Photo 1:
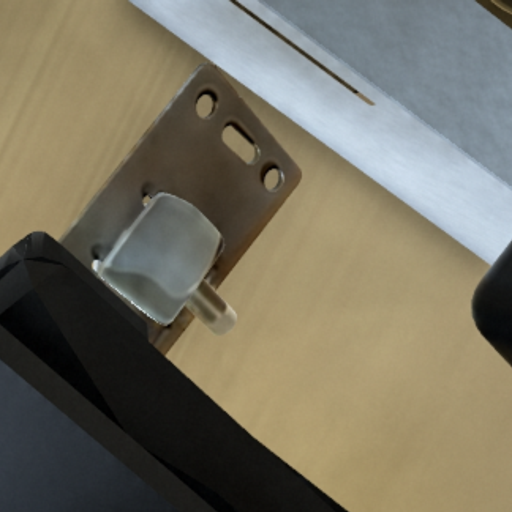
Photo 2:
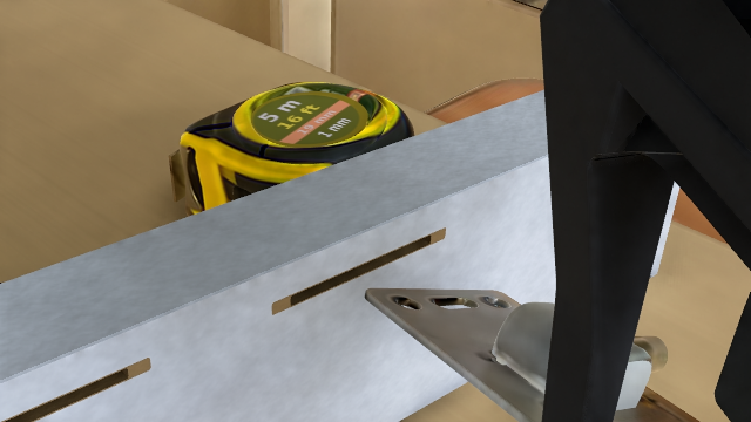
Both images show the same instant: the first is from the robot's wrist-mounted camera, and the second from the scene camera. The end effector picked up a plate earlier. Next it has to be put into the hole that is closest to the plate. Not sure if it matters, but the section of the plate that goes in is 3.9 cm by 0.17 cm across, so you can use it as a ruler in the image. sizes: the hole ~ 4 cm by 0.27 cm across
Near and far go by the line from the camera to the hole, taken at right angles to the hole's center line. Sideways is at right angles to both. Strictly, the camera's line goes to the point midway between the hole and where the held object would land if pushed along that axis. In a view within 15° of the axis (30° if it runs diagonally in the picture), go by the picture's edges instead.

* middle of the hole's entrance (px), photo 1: [286, 40]
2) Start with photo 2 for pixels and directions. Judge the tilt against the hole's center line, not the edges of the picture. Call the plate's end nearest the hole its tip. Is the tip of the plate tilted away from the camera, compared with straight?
Yes
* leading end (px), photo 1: [258, 116]
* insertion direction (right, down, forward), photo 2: [-0.63, -0.45, 0.63]
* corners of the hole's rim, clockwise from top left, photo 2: [290, 296], [431, 234], [430, 243], [290, 306]
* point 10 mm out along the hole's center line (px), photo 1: [260, 78]
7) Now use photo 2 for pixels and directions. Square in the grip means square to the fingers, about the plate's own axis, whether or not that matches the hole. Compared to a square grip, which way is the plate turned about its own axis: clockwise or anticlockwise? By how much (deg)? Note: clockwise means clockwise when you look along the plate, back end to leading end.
12 deg clockwise
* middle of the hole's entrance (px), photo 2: [364, 268]
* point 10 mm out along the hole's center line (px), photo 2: [393, 291]
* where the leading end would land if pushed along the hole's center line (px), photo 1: [305, 49]
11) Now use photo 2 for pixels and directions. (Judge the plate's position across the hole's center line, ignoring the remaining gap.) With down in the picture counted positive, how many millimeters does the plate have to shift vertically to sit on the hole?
4.9 mm
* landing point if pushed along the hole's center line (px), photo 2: [378, 251]
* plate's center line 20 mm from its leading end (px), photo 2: [493, 335]
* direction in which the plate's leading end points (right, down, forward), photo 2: [-0.57, -0.37, 0.73]
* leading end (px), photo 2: [431, 291]
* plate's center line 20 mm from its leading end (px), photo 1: [202, 187]
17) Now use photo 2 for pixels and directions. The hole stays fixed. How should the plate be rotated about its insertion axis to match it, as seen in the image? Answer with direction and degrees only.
counterclockwise 21 degrees
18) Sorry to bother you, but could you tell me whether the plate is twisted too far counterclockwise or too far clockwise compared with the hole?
Clockwise
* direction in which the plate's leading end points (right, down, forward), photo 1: [0.62, -0.79, 0.05]
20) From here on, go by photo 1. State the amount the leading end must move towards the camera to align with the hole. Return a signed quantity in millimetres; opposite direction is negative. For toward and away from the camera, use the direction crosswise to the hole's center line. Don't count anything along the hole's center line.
-2.3
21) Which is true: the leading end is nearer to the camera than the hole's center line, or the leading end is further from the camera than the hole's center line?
nearer
